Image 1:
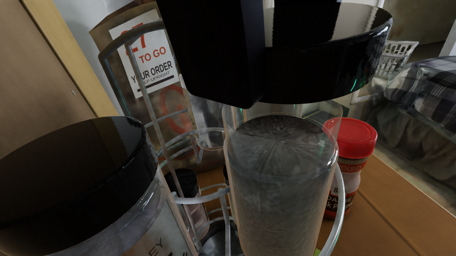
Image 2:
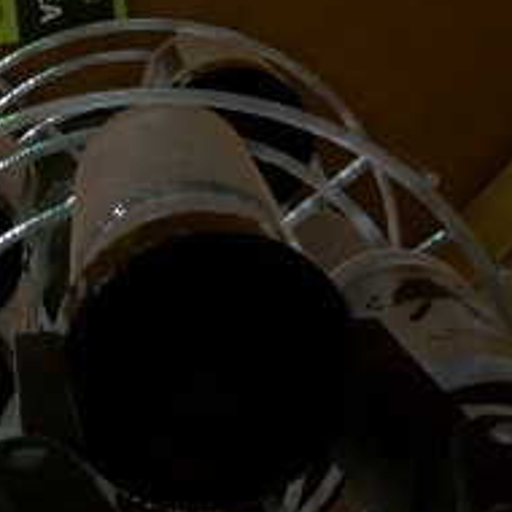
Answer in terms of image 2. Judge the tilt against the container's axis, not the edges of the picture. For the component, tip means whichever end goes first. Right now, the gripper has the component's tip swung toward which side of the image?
Left
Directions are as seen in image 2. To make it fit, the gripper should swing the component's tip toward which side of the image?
Right
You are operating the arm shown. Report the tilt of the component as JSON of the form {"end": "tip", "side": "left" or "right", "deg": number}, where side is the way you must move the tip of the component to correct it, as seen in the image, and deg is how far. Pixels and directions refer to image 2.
{"end": "tip", "side": "right", "deg": 6}
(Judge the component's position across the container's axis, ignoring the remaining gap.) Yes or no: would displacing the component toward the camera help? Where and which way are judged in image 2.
No
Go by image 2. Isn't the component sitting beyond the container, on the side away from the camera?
No
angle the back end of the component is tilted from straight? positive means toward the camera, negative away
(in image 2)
+2°
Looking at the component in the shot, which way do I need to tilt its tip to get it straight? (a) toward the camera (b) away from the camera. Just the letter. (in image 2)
a
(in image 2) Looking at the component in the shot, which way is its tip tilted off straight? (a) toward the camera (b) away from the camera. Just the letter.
b
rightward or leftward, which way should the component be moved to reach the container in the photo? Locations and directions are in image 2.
rightward
